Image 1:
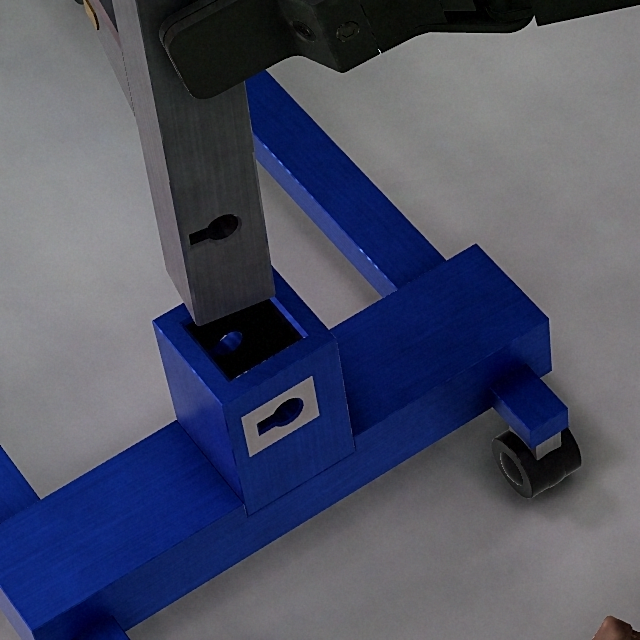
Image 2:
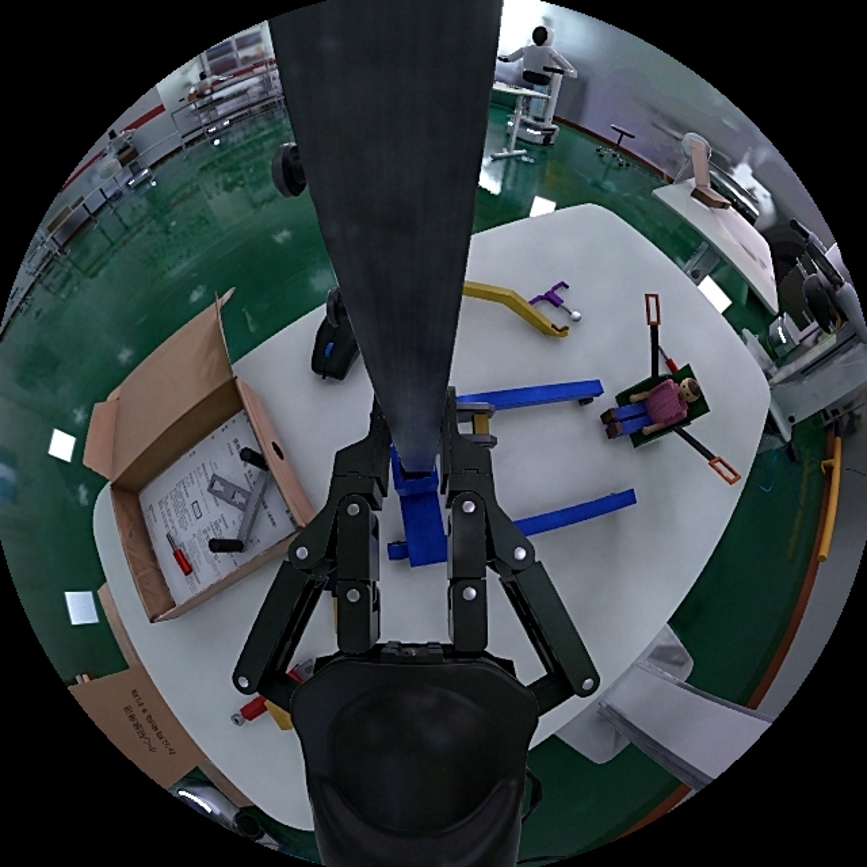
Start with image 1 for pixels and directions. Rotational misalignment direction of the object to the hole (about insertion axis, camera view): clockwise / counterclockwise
clockwise

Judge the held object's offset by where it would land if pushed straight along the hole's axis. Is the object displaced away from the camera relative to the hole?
Yes

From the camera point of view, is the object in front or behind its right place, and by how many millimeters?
Behind, 4 mm

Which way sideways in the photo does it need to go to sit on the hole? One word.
right
